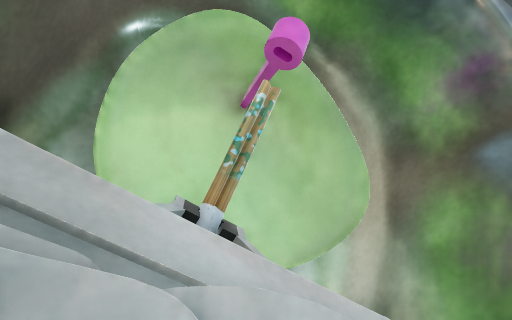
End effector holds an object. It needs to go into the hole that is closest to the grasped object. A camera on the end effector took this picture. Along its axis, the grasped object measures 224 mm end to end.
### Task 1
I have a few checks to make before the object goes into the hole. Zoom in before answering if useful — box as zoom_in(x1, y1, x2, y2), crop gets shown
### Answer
zoom_in(220, 30, 350, 160)
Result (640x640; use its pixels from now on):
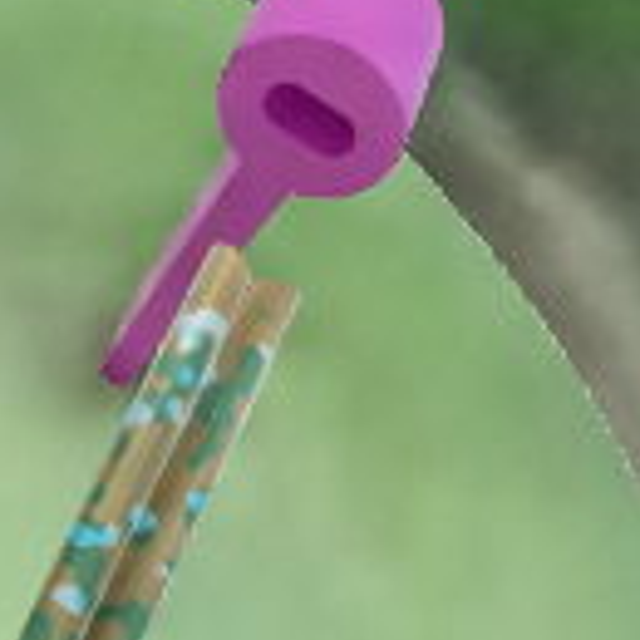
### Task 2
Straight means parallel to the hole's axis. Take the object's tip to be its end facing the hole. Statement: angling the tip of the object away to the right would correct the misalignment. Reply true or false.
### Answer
false
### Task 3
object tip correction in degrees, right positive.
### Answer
-2
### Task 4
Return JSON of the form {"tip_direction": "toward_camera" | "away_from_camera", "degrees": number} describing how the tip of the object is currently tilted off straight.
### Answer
{"tip_direction": "toward_camera", "degrees": 9}
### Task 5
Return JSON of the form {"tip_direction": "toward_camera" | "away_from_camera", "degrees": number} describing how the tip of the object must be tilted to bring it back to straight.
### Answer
{"tip_direction": "away_from_camera", "degrees": 9}
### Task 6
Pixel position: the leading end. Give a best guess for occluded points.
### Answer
(256, 271)
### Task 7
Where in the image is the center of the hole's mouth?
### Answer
(309, 120)
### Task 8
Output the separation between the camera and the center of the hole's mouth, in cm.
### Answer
23.2 cm
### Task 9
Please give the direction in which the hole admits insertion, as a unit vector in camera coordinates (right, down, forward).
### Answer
[0.31, -0.80, 0.52]
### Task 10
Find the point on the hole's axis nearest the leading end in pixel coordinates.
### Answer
(247, 266)
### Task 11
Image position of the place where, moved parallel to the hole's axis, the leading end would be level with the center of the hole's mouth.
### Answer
(317, 125)
